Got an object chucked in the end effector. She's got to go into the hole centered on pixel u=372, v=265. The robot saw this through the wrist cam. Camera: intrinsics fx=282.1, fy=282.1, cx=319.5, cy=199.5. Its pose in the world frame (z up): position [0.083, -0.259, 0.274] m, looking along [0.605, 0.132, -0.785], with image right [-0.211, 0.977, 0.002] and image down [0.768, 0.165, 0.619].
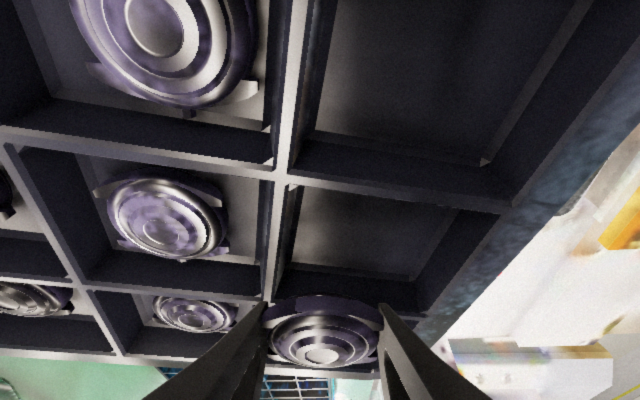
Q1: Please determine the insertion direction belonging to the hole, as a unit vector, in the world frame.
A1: [0.00, 0.00, -1.00]
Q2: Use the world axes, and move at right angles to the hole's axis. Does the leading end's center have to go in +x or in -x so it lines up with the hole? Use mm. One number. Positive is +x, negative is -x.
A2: -22.7
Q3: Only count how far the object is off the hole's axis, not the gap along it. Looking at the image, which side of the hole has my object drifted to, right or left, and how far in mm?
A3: Left, 19.8 mm
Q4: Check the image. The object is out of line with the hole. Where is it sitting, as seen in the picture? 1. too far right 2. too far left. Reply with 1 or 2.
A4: 2
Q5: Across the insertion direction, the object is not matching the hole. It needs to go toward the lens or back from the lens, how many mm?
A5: Toward the lens, 17.3 mm.
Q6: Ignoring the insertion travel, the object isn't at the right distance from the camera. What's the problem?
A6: It's too far from the camera.
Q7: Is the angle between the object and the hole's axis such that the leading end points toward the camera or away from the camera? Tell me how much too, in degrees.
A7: 0 deg
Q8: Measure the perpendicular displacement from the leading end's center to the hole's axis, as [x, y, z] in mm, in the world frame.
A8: [-22.7, 13.2, 0.0]
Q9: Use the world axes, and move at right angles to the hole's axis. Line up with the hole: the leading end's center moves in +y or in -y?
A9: +y
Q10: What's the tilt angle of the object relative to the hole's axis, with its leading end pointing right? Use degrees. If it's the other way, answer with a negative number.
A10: 1
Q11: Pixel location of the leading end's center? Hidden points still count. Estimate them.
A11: (322, 320)
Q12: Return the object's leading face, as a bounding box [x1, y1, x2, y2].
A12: [269, 289, 376, 345]
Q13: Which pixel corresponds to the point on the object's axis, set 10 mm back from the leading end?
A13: (322, 348)
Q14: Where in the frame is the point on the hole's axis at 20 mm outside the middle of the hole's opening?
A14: (382, 318)
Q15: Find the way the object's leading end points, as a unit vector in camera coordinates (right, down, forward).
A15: [0.02, -0.62, 0.78]
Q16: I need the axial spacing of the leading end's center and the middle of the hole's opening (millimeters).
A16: 10.0 mm
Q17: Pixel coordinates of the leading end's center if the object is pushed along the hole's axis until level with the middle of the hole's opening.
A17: (322, 296)
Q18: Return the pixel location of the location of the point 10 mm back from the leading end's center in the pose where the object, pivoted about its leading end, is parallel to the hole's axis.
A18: (323, 348)
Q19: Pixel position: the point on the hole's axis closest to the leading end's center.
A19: (376, 289)
